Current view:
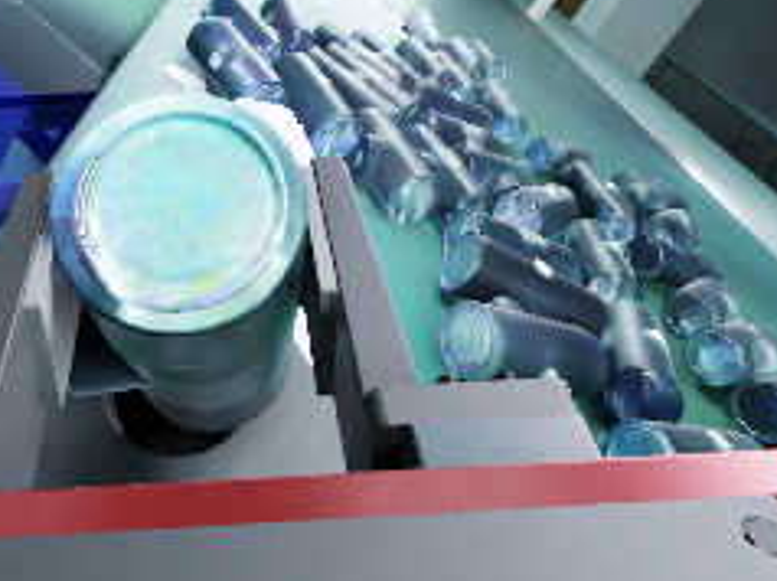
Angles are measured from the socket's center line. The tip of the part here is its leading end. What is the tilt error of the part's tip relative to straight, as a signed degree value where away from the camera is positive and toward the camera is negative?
+3°
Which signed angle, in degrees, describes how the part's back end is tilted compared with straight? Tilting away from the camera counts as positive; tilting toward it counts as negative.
-3°
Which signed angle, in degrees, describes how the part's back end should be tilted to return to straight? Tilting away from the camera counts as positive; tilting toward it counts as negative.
+3°
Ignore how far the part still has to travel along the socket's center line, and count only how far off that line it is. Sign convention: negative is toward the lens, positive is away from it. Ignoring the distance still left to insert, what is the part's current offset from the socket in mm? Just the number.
1.6
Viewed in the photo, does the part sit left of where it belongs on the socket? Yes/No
No
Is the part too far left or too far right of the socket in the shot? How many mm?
Right, 11.1 mm
